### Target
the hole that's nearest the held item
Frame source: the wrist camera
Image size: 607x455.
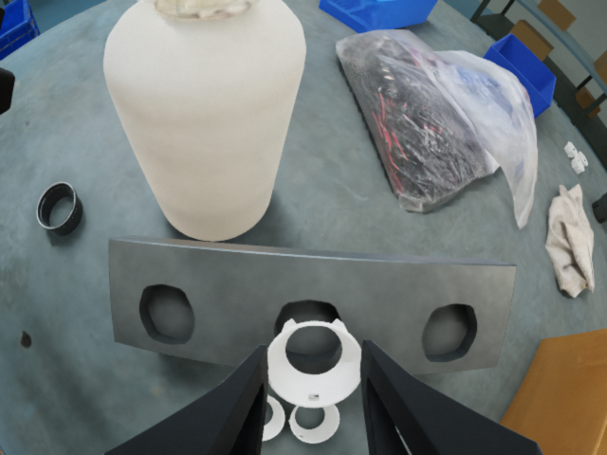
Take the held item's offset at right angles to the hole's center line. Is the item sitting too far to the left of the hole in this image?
No

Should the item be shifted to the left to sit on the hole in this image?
Yes
